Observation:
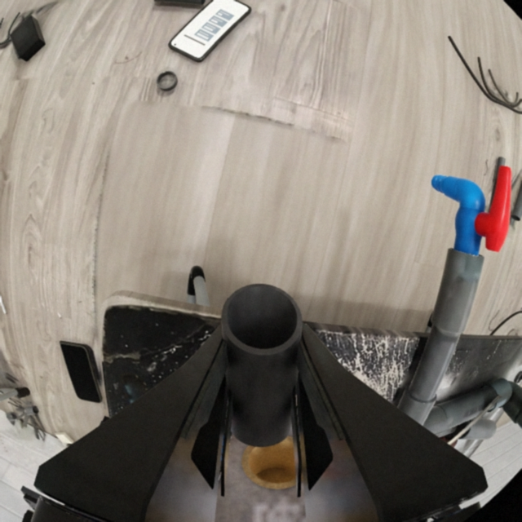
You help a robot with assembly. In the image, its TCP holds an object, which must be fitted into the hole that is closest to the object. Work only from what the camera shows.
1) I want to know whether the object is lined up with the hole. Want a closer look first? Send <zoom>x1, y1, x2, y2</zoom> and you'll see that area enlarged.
<zoom>130, 232, 420, 522</zoom>
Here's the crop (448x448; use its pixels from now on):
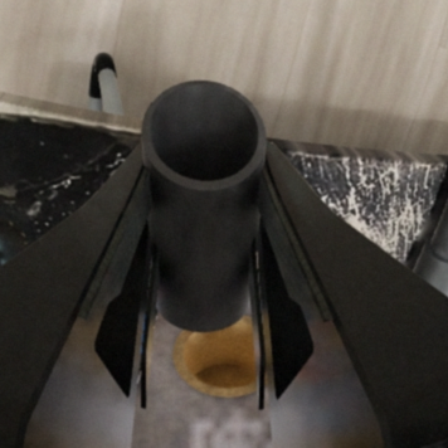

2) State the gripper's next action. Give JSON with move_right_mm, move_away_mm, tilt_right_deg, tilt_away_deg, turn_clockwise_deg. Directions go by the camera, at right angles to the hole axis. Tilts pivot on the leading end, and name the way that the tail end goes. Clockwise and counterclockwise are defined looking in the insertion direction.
{"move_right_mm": 8.0, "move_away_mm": 1.8, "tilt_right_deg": -1, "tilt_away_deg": 0, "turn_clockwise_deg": 0}
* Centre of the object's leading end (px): [202, 296]
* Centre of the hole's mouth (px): [228, 352]
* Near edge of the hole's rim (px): [228, 388]
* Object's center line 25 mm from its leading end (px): [203, 231]
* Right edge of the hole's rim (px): [272, 351]
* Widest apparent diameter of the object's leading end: 96 px
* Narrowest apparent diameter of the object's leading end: 68 px
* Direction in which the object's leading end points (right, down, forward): [-0.01, 0.97, 0.24]

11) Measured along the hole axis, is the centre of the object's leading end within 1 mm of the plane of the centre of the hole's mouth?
No
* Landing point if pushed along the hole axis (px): [203, 356]
